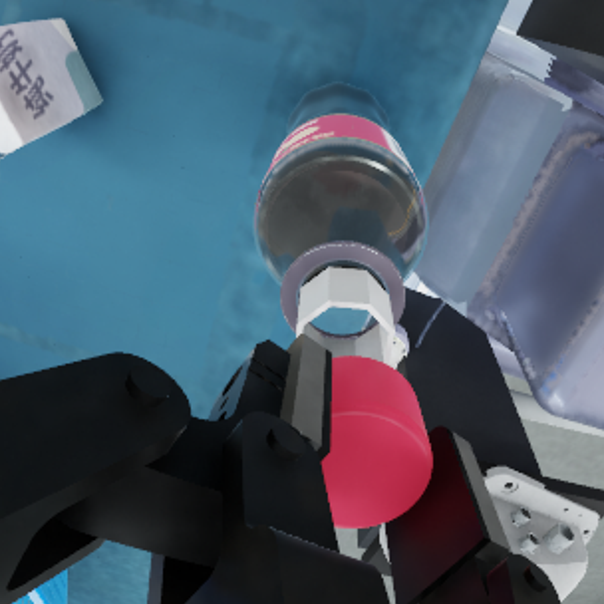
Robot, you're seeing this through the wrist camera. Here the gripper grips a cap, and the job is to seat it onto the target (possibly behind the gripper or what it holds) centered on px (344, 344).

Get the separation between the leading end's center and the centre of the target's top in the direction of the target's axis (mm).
19.9 mm

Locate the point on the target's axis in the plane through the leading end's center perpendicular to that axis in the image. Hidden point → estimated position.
(346, 397)

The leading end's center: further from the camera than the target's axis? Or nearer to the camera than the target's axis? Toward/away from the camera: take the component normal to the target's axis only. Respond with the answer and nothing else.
further

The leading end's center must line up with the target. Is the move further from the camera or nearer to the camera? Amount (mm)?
nearer, 6.0 mm

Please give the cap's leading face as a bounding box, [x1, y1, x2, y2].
[280, 355, 419, 473]

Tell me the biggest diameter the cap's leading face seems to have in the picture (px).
138 px

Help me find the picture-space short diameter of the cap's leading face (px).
117 px

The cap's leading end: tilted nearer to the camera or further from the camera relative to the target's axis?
further

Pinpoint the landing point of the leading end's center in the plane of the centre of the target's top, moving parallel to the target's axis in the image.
(347, 364)

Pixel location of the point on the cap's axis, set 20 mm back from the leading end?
(354, 473)

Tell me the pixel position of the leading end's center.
(350, 418)

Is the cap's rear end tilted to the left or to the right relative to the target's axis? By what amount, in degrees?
right, 0.7°
